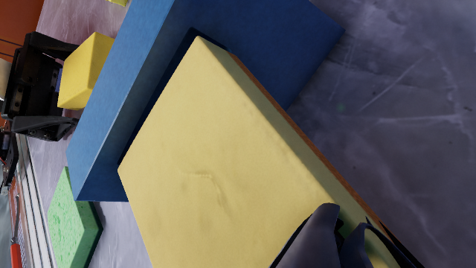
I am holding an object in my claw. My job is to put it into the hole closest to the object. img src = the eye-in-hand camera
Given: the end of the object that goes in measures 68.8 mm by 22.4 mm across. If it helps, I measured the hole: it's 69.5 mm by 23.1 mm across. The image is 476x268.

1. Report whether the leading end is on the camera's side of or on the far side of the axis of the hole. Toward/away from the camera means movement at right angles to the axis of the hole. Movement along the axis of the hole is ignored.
camera's side

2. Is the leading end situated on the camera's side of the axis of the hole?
yes

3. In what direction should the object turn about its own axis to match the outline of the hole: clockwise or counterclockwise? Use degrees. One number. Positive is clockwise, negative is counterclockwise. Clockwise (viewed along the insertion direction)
0.0

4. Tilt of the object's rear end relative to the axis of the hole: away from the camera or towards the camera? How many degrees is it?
5.0 deg away

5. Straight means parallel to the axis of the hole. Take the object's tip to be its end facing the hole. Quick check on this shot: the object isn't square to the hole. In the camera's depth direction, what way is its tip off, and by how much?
Toward the camera, 5.0°
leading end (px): (174, 113)
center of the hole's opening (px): (172, 108)
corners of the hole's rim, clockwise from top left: (188, 26), (234, 48), (160, 169), (115, 164)
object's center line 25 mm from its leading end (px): (198, 156)
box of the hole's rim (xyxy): [115, 26, 234, 169]
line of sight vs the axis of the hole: 40.4 deg
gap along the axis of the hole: 5.6 mm
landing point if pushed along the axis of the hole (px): (169, 105)
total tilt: 5.0 deg
